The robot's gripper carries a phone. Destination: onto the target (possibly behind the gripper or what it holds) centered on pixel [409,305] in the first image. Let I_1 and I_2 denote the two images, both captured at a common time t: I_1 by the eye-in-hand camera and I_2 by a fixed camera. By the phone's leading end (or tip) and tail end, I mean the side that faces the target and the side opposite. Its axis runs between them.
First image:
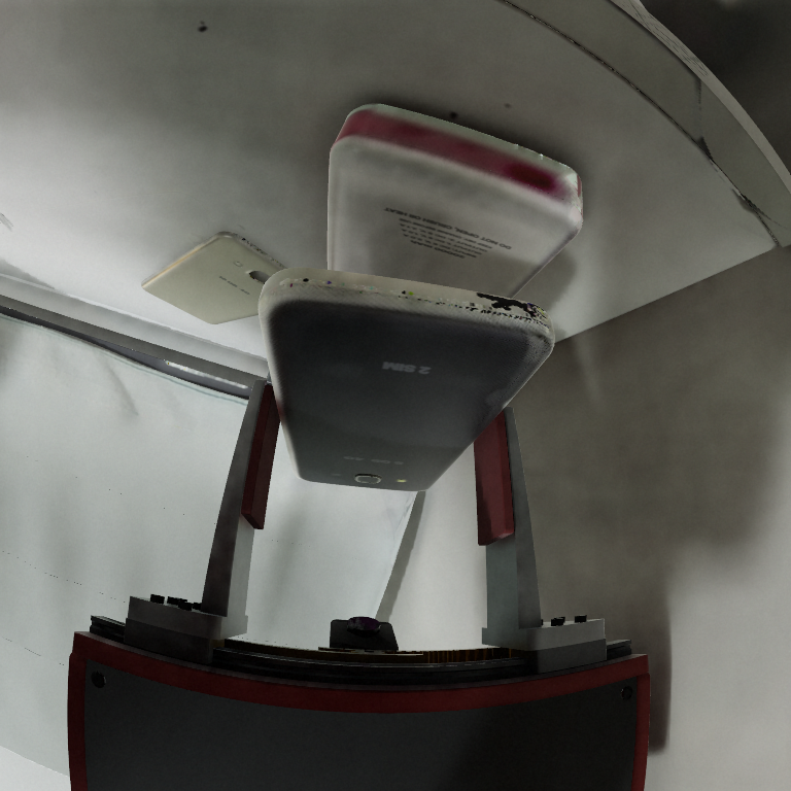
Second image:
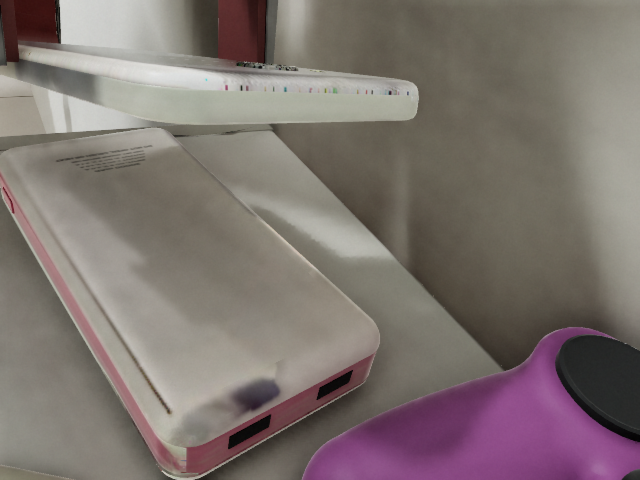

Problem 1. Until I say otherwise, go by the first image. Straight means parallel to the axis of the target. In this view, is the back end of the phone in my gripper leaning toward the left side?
No
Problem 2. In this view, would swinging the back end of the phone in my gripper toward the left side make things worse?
No
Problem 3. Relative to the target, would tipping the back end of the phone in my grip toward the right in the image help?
No
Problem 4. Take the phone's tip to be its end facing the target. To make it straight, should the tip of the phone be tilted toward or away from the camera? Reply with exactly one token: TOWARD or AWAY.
TOWARD
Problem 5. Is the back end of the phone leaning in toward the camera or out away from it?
toward
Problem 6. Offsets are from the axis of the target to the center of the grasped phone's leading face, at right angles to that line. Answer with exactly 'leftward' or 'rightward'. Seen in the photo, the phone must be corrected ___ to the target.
rightward
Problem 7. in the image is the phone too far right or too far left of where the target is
too far left
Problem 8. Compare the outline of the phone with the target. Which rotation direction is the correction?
Clockwise
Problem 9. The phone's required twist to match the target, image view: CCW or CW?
CW
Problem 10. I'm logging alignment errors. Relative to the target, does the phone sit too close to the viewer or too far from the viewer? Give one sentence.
It sits too close to the viewer.
